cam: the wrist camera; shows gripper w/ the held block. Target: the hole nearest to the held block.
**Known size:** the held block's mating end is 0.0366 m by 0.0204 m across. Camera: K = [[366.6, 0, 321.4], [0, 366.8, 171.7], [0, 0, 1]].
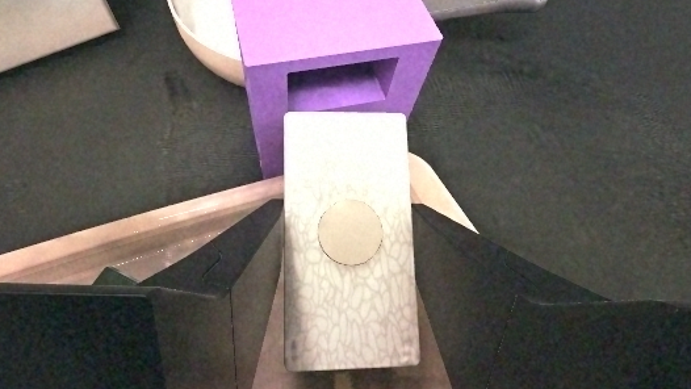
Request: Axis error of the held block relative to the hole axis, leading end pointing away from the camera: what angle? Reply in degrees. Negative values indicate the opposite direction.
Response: -14
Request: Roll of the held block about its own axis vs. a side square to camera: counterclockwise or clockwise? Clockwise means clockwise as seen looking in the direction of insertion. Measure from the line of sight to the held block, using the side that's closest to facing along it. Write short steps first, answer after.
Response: Across its leading end, its midline runs from (284, 121) to (396, 123)
Square to the camera, that would run from (285, 124) to (398, 120)
So it's rolled about 9° clockwise
Answer: Clockwise
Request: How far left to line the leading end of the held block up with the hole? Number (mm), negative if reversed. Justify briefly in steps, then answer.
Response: Leading end at (341, 122), hole at (341, 87)
Gap along the axis ≈ 14.2 mm
Pushed straight in, it lands at (329, 89)
Its miss has a component of 11.3 px left
Scale that way ≈ 2.95 px/mm
Offset = 11.3 / 2.95 = 3.8 mm
Answer: -3.8
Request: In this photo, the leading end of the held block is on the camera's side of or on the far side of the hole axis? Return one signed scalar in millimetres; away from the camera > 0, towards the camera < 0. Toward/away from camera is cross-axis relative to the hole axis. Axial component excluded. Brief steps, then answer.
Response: Leading end at (341, 122), hole at (341, 87)
Gap along the axis ≈ 14.2 mm
Pushed straight in, it lands at (329, 89)
Its miss has a component of 2.0 px towards the camera
Scale that way ≈ 1.88 px/mm
Offset = 2.0 / 1.88 = 1.1 mm
Answer: -1.1
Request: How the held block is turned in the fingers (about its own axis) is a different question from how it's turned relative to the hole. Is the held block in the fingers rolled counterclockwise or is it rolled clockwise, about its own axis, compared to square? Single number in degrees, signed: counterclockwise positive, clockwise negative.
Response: -3
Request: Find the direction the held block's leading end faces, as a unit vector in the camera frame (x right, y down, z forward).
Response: [-0.02, -0.98, 0.20]
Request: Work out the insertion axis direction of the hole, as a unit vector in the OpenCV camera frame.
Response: [-0.25, -0.85, 0.46]
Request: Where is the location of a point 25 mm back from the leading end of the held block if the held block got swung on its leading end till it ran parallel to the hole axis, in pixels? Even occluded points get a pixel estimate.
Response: (364, 190)
